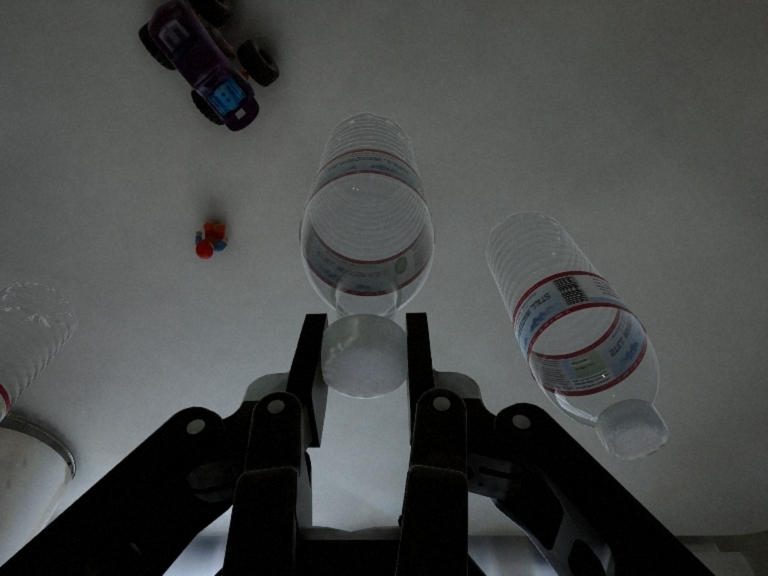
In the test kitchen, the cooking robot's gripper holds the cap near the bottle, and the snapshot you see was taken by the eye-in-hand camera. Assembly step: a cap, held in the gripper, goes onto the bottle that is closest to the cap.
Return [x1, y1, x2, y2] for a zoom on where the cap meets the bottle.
[270, 190, 460, 380]
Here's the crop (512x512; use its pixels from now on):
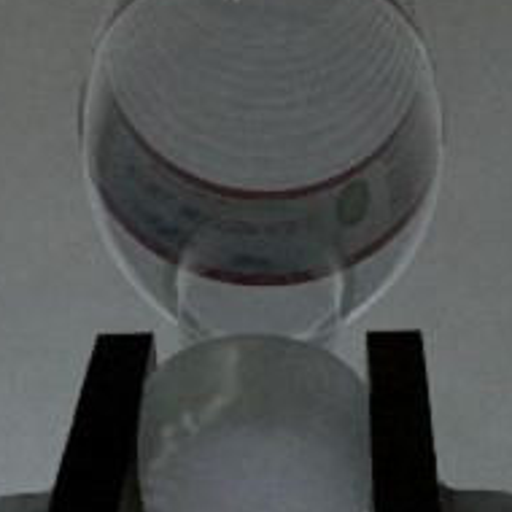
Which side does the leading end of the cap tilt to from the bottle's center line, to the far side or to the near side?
near side
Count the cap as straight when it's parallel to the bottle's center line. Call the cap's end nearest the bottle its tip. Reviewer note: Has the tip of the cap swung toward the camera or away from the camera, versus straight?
The tip has swung 7° toward the camera.
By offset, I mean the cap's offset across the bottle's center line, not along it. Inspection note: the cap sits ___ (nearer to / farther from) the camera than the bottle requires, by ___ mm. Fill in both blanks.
Nearer to, 3 mm
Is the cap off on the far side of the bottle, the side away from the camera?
No
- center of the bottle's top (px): (258,326)
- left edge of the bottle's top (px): (175,323)
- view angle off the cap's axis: 47°
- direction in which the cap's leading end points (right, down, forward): [0.00, -0.64, 0.77]
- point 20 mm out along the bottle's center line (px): (254,419)
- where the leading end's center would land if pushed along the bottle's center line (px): (260,310)
